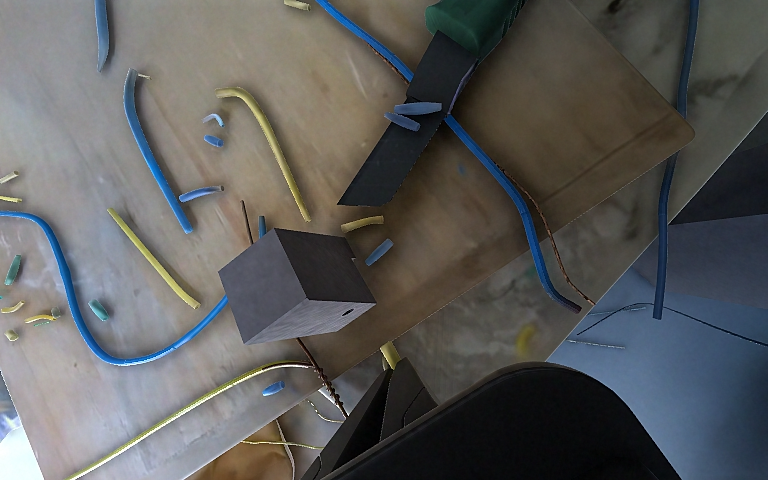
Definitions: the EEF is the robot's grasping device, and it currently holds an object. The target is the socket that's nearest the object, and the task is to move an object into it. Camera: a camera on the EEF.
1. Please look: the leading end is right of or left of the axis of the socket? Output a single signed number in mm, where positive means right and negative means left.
6.0
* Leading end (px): [385, 344]
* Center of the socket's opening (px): [348, 312]
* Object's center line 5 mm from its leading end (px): [392, 357]
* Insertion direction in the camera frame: [-0.51, -0.78, 0.37]
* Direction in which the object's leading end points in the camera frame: [-0.51, -0.77, 0.38]
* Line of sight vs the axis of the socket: 77°
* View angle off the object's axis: 85°
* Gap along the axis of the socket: 17.0 mm
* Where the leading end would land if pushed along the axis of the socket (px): [361, 301]
